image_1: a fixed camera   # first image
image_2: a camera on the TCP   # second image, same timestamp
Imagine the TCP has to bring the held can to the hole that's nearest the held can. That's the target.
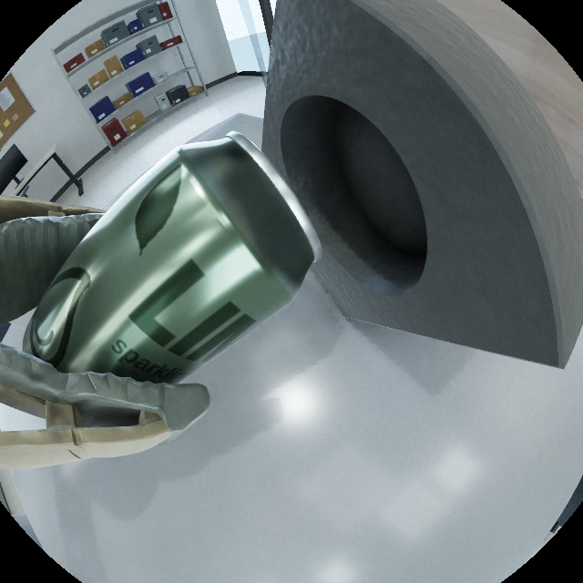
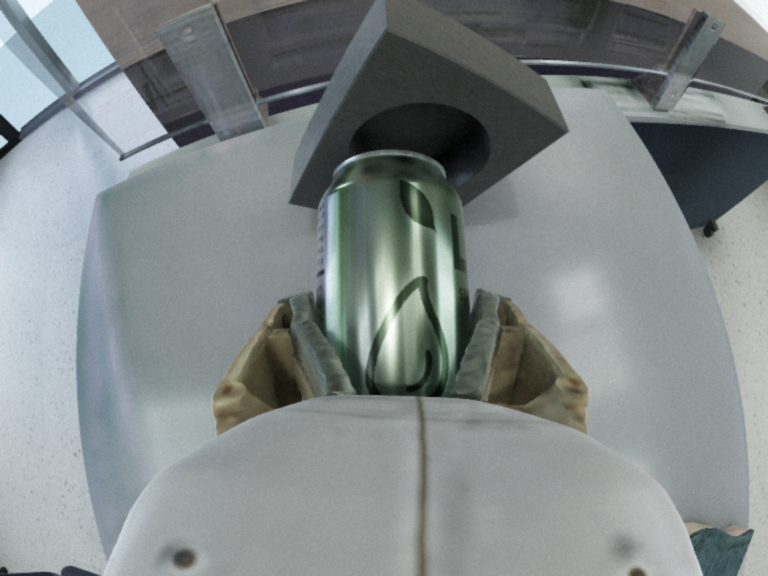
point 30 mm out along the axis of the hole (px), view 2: [424, 205]
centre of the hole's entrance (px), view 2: [420, 155]

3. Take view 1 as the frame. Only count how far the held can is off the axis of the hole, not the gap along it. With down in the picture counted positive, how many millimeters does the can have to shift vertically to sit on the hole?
12.1 mm

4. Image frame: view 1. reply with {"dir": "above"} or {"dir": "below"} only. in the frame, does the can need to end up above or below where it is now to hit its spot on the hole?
{"dir": "below"}
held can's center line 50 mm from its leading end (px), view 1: [163, 282]
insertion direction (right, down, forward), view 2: [-0.02, -0.95, 0.31]

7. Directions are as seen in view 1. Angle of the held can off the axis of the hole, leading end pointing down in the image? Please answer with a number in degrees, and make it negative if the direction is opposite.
-6

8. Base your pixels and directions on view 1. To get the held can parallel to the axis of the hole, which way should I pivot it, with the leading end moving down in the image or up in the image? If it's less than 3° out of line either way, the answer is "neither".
down
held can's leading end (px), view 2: [389, 178]

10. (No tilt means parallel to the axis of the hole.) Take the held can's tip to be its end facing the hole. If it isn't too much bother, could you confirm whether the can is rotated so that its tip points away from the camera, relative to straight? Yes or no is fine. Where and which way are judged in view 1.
No

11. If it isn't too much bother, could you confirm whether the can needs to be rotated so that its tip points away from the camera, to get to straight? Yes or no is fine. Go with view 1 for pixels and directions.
Yes
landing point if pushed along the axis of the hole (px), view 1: [310, 177]
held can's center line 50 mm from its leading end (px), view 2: [392, 282]
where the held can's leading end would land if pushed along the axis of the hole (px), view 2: [388, 155]

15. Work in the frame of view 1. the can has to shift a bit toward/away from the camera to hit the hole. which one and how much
toward, 10.1 mm

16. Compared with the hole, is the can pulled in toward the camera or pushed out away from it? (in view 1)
Pushed out
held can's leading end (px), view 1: [275, 195]
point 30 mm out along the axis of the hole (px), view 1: [257, 248]
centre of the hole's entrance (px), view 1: [338, 203]
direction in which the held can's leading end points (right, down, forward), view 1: [0.81, -0.59, -0.02]

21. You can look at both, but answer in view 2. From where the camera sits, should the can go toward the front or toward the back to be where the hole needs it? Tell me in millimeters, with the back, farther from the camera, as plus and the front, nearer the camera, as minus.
+1.7 mm
